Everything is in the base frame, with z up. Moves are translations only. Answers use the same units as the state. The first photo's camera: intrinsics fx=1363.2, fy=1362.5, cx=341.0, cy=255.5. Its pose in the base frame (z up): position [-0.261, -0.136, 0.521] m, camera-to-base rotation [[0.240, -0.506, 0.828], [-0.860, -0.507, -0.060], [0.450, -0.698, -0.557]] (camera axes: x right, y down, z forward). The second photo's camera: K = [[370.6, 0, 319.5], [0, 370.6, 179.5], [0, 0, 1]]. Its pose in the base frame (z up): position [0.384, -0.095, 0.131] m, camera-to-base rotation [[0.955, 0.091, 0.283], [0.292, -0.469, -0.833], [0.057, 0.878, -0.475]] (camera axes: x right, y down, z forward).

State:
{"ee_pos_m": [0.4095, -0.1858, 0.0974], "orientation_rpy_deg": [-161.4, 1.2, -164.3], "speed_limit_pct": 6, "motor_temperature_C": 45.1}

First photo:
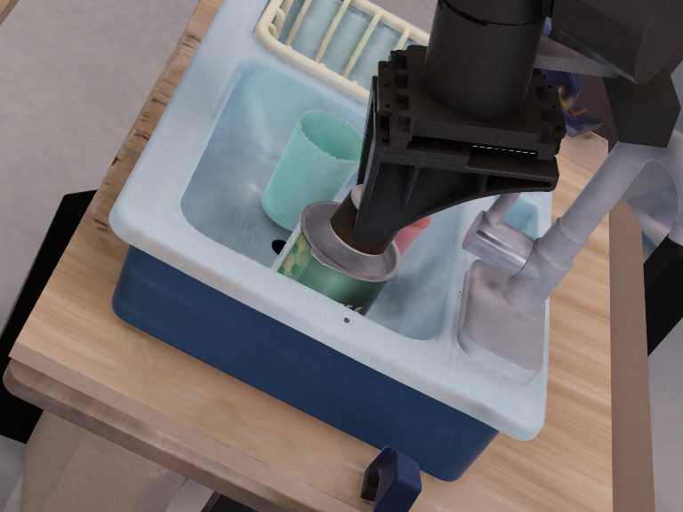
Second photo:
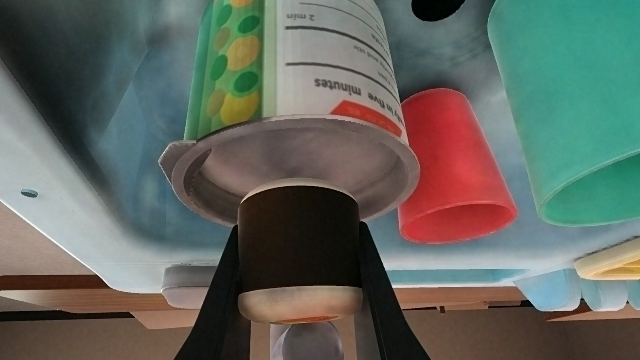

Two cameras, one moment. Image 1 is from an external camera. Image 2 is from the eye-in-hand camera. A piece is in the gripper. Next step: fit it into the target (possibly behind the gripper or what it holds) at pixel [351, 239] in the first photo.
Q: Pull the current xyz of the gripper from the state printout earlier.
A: [0.4095, -0.1858, 0.0974]

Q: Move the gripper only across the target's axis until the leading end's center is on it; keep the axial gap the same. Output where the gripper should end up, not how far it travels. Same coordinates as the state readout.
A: [0.4092, -0.1842, 0.0974]
